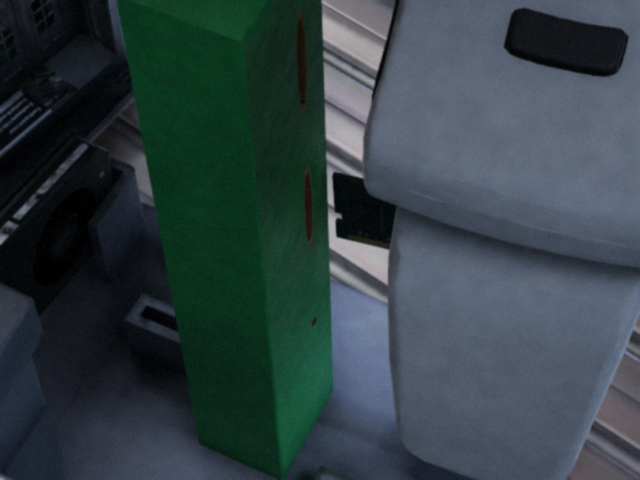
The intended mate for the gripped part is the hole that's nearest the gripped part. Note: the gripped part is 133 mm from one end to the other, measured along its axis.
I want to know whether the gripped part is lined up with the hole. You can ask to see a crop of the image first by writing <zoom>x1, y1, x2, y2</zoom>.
<zoom>280, 130, 410, 260</zoom>
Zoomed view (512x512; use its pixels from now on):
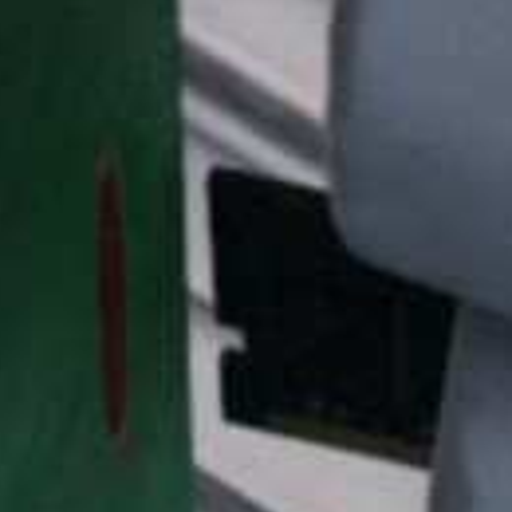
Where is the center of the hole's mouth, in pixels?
[112, 305]
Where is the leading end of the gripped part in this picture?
[215, 296]
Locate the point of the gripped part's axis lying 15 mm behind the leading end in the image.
[410, 343]
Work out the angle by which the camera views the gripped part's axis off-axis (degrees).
77°
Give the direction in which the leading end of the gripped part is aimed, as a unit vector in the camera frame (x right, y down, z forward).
[-0.95, -0.24, 0.22]
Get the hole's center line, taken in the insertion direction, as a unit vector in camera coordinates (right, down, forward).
[-0.90, -0.36, 0.26]
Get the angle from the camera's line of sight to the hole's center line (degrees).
74°
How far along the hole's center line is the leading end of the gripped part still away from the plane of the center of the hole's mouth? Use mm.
3 mm
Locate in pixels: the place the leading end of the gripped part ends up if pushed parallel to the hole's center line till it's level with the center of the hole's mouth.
[179, 282]
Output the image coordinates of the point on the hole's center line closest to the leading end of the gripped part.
[149, 320]
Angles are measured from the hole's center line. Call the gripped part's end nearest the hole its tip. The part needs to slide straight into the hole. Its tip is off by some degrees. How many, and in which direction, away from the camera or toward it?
2 degrees, toward the camera.
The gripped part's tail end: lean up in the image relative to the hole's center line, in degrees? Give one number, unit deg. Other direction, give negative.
8
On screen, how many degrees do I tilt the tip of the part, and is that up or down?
8°, up
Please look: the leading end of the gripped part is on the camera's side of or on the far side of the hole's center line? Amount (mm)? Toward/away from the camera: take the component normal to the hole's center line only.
far side, 14 mm
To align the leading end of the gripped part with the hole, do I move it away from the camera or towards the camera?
towards
